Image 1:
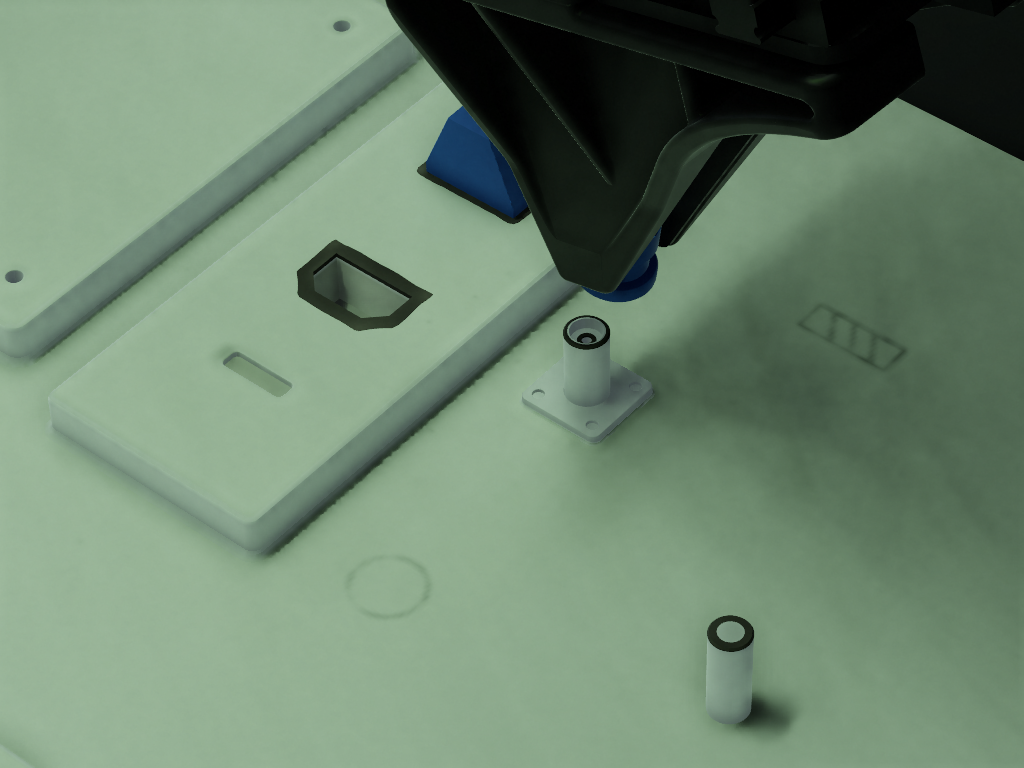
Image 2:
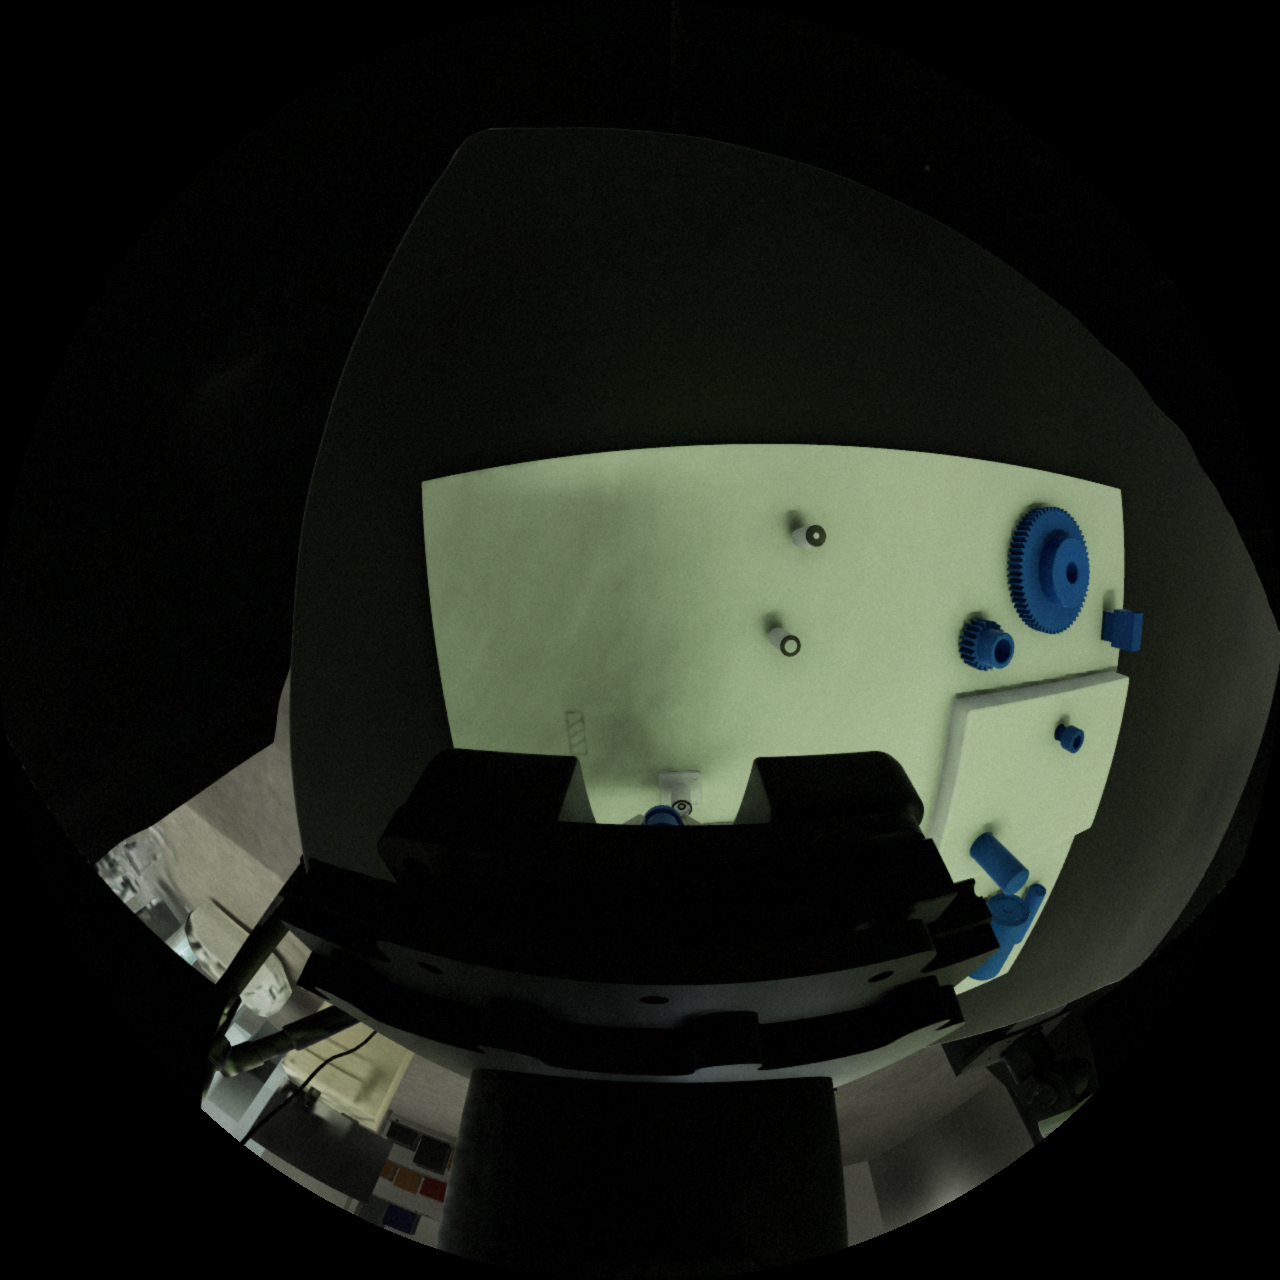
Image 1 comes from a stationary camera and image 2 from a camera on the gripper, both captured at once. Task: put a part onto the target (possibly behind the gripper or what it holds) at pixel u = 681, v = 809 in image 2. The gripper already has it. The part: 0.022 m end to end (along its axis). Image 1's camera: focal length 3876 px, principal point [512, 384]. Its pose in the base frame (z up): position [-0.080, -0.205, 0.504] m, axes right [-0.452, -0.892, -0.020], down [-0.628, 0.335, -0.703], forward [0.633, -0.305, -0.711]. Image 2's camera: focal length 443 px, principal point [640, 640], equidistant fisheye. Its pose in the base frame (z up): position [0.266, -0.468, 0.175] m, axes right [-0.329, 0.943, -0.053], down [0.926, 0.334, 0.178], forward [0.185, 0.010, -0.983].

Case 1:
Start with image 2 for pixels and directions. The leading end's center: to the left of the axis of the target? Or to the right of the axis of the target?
left
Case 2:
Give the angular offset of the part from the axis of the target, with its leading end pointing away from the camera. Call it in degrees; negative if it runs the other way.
8.4
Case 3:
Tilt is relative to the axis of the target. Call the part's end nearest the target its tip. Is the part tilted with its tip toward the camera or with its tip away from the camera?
It's tilted 8.4° with its tip away from the camera.
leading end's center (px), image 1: [614, 271]
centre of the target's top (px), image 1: [586, 330]
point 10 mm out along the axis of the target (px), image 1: [586, 289]
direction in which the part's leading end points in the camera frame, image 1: [-0.08, 0.62, 0.78]
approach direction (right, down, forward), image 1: [0.02, 0.70, 0.71]
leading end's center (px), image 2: [662, 821]
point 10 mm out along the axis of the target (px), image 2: [682, 823]
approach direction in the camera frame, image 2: [0.05, -0.18, 0.98]
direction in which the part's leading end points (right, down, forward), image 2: [0.05, -0.03, 1.00]
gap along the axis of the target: 9 mm
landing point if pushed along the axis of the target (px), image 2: [662, 809]
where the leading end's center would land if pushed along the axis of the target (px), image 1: [615, 307]
